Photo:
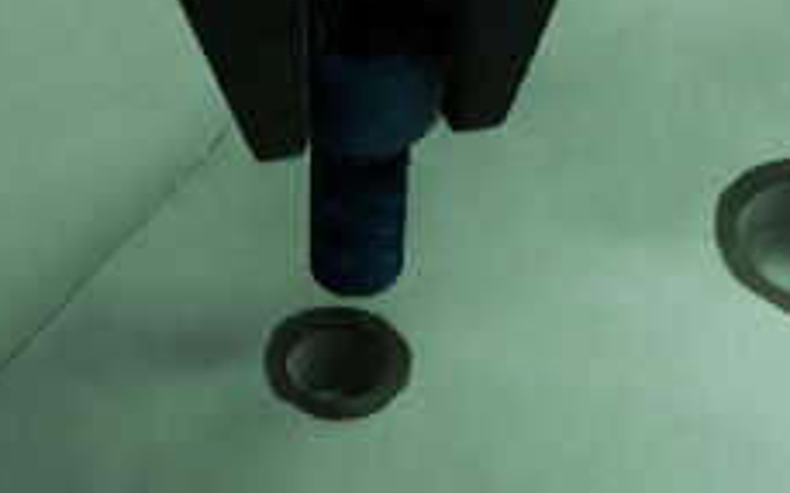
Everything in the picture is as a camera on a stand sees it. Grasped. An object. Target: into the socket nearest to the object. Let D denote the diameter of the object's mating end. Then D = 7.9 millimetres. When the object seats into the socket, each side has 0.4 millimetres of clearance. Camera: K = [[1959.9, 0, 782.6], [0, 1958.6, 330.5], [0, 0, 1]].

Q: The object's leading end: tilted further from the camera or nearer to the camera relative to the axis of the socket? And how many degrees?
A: Further, 1 degree

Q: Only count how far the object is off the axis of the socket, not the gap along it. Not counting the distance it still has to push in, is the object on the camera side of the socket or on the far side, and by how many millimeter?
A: On the far side, 3.8 mm.

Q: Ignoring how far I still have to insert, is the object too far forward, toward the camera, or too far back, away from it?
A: It's too far back.

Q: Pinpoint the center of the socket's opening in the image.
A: (338, 361)

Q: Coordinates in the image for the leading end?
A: (356, 267)

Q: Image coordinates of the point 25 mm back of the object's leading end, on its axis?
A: (362, 55)

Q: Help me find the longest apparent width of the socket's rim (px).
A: 102 px

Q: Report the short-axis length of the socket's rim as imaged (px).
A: 78 px

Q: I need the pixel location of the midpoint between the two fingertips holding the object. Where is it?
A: (374, 112)

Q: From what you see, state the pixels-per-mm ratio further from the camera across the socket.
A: 8.9

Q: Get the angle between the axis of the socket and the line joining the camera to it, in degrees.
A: 39 degrees

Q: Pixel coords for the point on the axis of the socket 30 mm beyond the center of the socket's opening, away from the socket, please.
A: (339, 117)

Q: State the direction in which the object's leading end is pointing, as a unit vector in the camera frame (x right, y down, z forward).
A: [-0.18, 0.63, 0.76]

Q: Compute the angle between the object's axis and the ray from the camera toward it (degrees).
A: 41 degrees

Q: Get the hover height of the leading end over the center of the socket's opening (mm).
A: 8.3 mm

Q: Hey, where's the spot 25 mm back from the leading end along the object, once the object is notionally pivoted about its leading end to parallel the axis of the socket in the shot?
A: (359, 52)

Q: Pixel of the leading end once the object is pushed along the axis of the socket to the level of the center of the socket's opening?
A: (355, 328)
